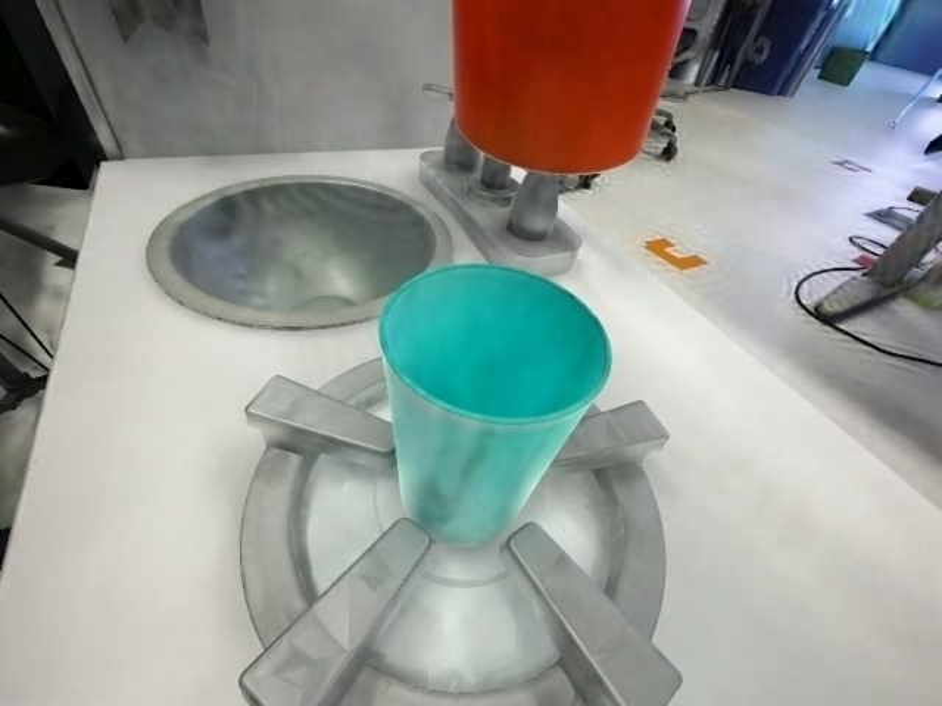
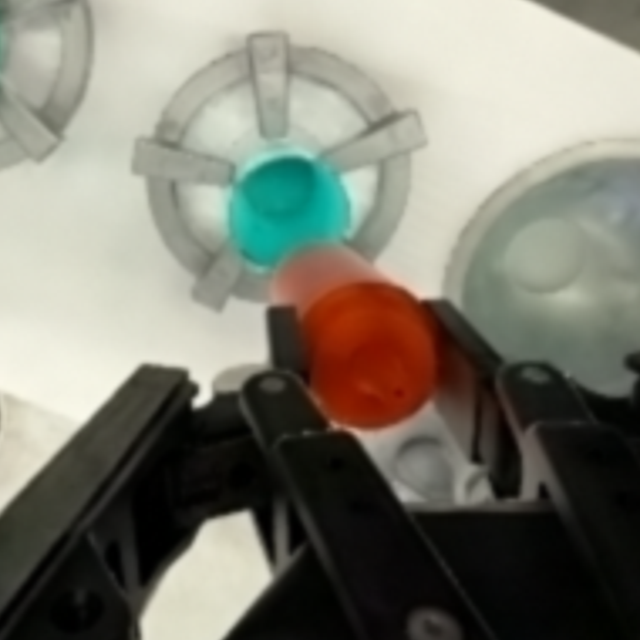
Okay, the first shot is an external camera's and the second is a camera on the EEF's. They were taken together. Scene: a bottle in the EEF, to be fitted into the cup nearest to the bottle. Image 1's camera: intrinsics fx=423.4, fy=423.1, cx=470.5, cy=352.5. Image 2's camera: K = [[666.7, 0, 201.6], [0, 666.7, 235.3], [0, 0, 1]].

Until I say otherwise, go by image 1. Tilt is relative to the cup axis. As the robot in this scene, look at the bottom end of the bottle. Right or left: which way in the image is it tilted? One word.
right
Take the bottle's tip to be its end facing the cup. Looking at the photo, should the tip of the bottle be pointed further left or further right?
It should be pointed further left.
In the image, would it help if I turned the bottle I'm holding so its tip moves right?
No
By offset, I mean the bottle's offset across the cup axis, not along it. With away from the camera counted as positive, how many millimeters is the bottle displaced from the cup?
20 mm
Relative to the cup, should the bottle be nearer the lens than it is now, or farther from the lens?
Nearer
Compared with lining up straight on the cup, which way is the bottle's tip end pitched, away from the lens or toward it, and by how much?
Away from the lens, 7°
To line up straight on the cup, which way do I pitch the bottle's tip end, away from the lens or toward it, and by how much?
Toward the lens, 7°
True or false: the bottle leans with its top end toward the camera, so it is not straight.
True
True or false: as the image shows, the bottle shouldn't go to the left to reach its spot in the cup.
False
